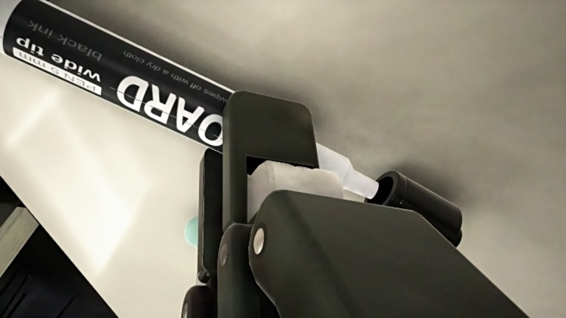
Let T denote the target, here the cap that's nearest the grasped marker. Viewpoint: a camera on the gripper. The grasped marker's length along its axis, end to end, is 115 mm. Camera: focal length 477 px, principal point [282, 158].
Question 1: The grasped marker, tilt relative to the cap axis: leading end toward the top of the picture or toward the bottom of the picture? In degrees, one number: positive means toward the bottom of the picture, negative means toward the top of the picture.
-7.8

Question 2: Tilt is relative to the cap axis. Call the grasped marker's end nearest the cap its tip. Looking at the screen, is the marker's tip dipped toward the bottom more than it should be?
No

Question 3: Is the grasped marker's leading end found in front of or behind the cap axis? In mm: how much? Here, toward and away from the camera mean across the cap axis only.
Behind, 0.1 mm

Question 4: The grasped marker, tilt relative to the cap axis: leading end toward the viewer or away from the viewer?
Toward

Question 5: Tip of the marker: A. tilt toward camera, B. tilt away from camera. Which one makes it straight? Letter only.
B

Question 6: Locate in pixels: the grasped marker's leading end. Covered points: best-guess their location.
[376, 192]

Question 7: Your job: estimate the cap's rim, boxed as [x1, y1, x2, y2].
[367, 176, 393, 209]

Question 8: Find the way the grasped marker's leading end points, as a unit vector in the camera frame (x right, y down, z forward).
[0.90, 0.42, 0.15]

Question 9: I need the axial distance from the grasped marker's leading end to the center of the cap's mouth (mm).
1.0 mm

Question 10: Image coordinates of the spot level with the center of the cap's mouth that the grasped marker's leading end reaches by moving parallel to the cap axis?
[379, 193]

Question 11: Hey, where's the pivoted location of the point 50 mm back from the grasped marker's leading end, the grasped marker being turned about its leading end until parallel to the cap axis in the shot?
[228, 95]
